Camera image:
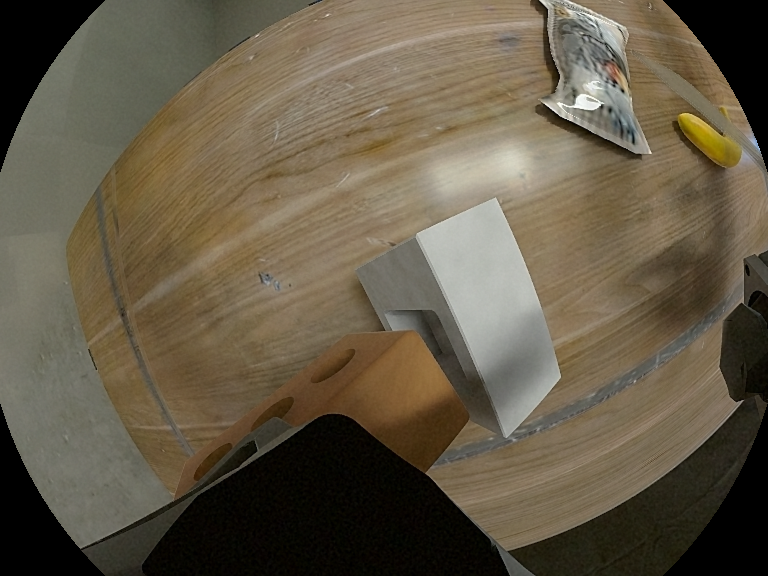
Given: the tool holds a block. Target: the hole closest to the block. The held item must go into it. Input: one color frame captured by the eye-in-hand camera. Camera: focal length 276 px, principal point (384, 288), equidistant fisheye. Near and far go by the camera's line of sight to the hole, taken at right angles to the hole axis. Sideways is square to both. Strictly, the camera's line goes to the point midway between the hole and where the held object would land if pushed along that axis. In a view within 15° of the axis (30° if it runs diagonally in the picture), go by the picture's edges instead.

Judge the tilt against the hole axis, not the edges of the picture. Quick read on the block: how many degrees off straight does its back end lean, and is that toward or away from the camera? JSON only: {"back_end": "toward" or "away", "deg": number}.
{"back_end": "toward", "deg": 7.5}
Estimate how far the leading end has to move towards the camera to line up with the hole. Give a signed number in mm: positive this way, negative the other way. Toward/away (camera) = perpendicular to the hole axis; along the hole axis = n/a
-14
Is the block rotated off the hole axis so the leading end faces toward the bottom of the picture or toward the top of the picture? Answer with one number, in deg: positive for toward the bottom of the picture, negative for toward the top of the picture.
-10.3
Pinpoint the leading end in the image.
(404, 368)
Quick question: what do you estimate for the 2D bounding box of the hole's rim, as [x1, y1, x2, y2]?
[382, 309, 475, 398]
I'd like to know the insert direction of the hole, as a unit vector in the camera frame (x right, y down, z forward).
[0.82, -0.45, 0.34]
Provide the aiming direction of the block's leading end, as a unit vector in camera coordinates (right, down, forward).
[0.68, -0.53, 0.50]
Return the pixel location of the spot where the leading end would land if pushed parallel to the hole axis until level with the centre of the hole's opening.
(435, 347)
